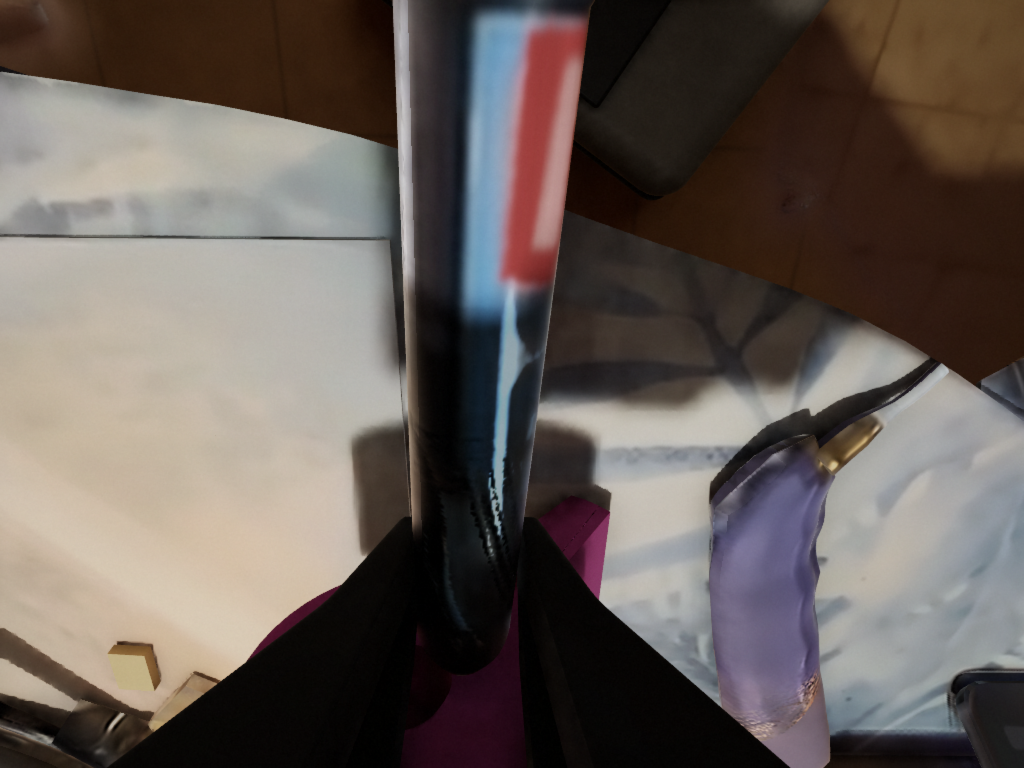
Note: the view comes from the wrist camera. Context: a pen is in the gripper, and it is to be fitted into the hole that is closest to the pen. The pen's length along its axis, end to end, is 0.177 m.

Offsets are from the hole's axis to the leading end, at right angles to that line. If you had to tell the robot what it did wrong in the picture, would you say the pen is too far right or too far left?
I'd say it's too far right.

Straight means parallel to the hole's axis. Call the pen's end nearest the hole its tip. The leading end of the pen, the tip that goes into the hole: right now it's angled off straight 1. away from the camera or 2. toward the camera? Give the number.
1

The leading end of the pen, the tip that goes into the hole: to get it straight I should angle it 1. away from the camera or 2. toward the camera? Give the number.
2

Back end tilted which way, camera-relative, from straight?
Toward the camera.
